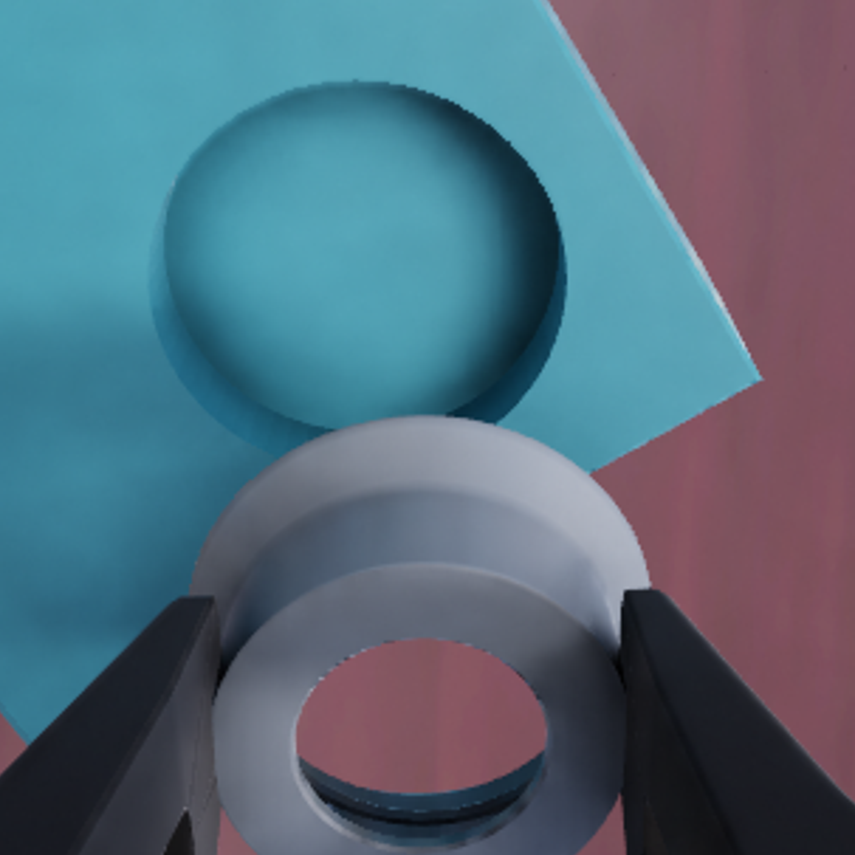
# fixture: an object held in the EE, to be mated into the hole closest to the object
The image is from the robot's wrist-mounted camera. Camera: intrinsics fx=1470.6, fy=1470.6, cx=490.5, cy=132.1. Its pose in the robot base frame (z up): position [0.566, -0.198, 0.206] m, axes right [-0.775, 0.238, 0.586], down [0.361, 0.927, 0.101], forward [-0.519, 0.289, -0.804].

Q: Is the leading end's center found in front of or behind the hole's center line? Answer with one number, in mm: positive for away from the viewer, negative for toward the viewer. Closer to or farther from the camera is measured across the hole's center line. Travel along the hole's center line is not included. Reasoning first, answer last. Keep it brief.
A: Leading end at [421, 619], hole at [358, 283]
Gap along the axis ≈ 28.1 mm
Pushed straight in, it lands at [422, 457]
Its miss has a component of 170.7 px away from the viewer
Scale that way ≈ 9.29 px/mm
Offset = 170.7 / 9.29 = 18.4 mm
=> 18.4

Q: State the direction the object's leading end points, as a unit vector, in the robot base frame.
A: [-0.57, -0.02, -0.82]

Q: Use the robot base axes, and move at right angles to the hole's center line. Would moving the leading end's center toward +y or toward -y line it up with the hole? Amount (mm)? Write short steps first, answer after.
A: Move to the right ≈ -7.2 mm, along [-0.78, 0.31, 0.54]
Move away from the viewer ≈ -18.4 mm, along [0.27, 0.95, -0.15]
y: -7.2 × 0.31 + -18.4 × 0.95 = -19.7 mm
=> -y, 19.7 mm

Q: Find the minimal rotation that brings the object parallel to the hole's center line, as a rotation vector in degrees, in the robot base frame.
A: [2, 0, -1]

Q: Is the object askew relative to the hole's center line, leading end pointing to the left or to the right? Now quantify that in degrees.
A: 0°

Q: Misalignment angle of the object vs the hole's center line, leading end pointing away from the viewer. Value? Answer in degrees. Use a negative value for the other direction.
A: -2

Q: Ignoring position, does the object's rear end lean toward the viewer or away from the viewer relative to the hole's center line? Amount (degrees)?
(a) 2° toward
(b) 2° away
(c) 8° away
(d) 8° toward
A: b

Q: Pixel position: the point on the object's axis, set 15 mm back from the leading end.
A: [421, 747]

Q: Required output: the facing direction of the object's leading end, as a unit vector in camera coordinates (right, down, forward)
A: [-0.05, -0.31, 0.95]
